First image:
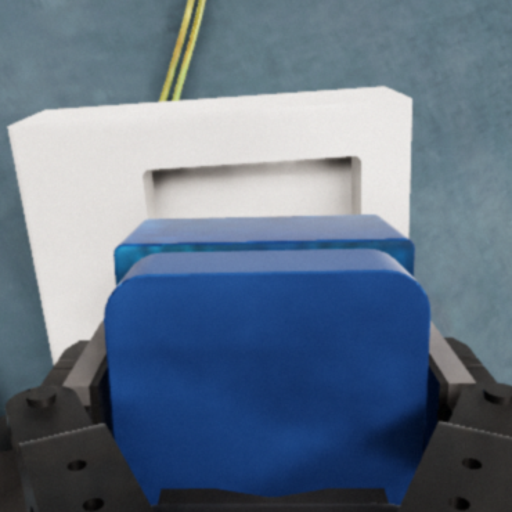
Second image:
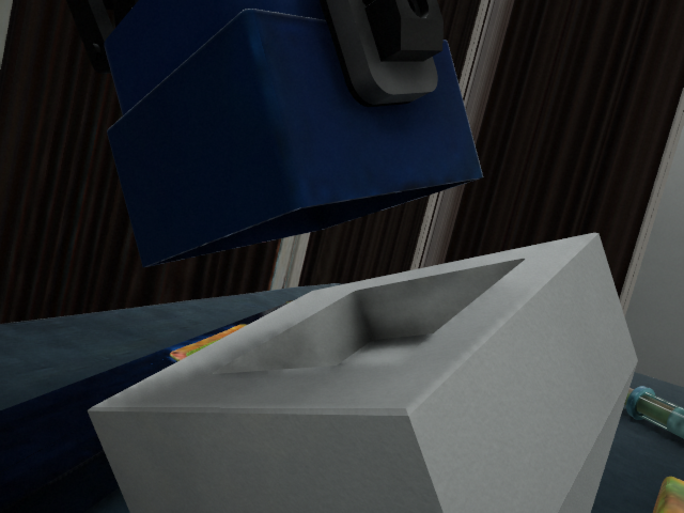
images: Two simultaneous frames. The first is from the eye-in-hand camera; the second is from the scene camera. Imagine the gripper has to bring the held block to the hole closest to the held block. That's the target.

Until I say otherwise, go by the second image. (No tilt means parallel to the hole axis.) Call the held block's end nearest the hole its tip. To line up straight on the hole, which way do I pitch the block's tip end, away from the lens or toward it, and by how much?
Away from the lens, 6°

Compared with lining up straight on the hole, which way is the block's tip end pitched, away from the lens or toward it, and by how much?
Toward the lens, 6°

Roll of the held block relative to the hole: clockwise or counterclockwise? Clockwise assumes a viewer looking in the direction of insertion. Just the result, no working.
Clockwise

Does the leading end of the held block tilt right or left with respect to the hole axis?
Left

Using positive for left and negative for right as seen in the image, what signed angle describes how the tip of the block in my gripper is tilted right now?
5°

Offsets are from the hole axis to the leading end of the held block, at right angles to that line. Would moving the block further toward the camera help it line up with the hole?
No

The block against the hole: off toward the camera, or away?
toward the camera
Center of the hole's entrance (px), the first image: [257, 265]
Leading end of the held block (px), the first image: [262, 332]
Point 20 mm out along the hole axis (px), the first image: [259, 291]
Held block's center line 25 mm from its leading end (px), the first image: [264, 366]
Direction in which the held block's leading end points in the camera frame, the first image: [0.02, -0.23, 0.97]
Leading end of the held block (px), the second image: [313, 222]
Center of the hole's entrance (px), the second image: [370, 315]
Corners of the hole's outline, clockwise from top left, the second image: [209, 374], [354, 290], [527, 257], [398, 361]
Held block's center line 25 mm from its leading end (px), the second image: [287, 124]
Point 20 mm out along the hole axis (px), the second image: [344, 243]
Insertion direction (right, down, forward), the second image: [0.34, 0.94, 0.10]
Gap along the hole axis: 28 mm
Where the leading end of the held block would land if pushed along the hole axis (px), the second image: [351, 328]
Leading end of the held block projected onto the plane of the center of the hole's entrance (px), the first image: [260, 291]

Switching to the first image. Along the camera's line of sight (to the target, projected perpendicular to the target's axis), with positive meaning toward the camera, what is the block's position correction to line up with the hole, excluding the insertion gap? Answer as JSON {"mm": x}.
{"mm": 9}

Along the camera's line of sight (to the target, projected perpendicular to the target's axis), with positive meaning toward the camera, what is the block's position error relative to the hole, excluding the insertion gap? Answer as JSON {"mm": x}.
{"mm": -9}
